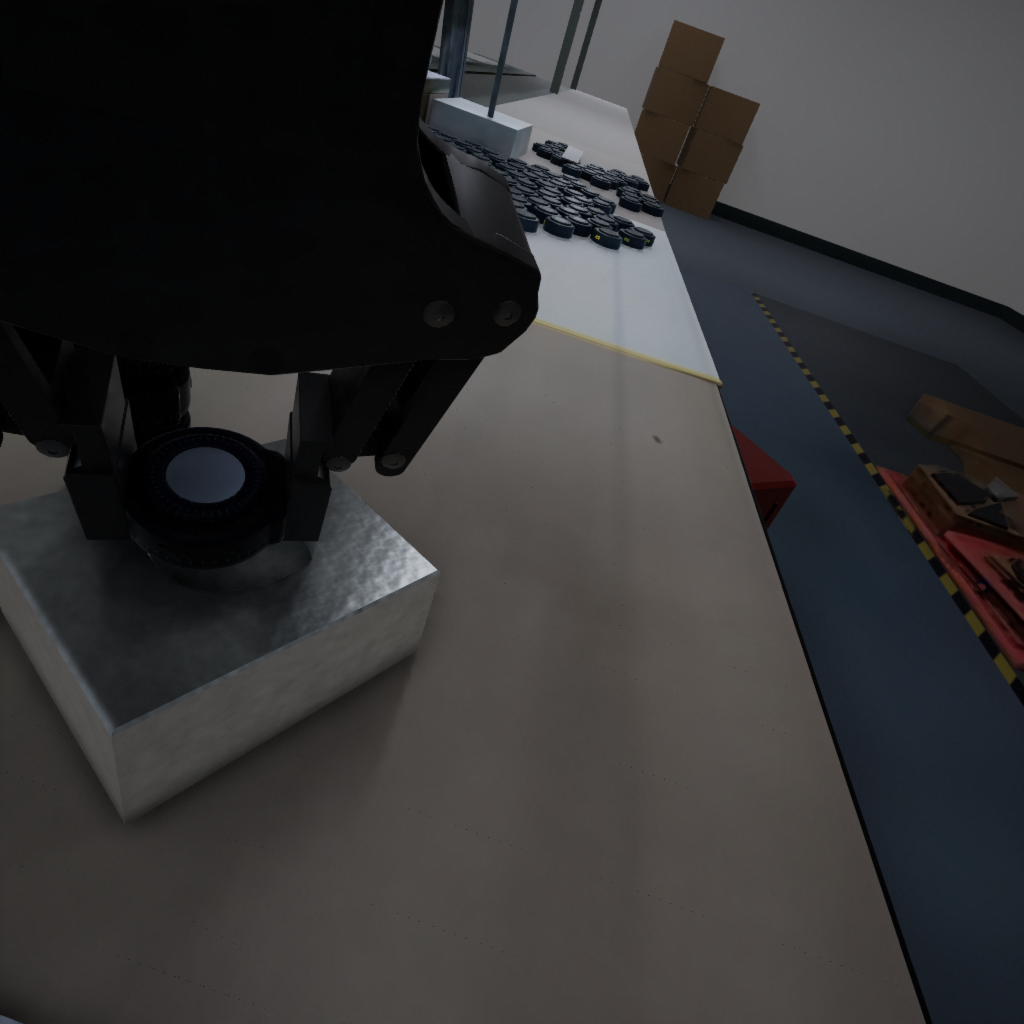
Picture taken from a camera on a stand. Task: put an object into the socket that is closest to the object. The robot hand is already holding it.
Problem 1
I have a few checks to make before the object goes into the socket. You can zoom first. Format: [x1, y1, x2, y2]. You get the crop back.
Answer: [0, 300, 420, 720]
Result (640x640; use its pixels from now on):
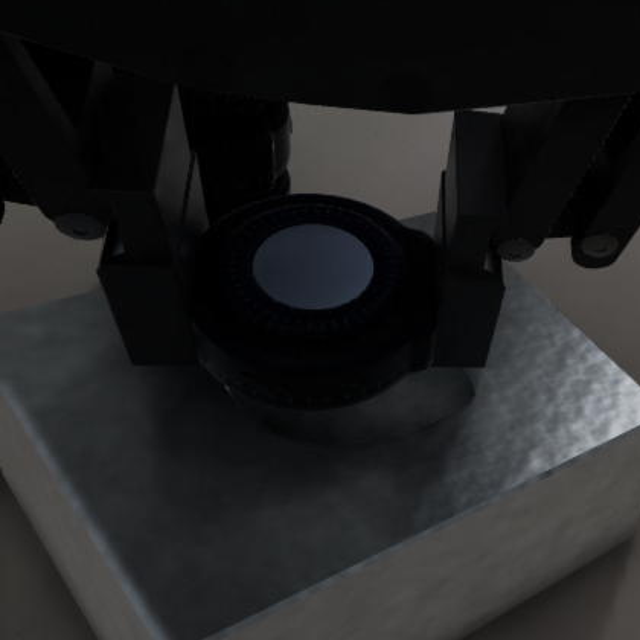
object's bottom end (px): (324, 320)
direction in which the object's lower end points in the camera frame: [-0.34, 0.57, 0.74]
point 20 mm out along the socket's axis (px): (362, 248)
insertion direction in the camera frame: [-0.28, 0.76, 0.58]
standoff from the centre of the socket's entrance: 6 mm
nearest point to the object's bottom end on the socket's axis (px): (359, 327)
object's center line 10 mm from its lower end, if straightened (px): (324, 262)
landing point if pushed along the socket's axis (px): (323, 355)
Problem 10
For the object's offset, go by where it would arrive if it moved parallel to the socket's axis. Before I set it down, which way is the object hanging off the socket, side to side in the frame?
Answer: Left
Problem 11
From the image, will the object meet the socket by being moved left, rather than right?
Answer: No
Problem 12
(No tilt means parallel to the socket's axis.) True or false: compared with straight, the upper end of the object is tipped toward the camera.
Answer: True
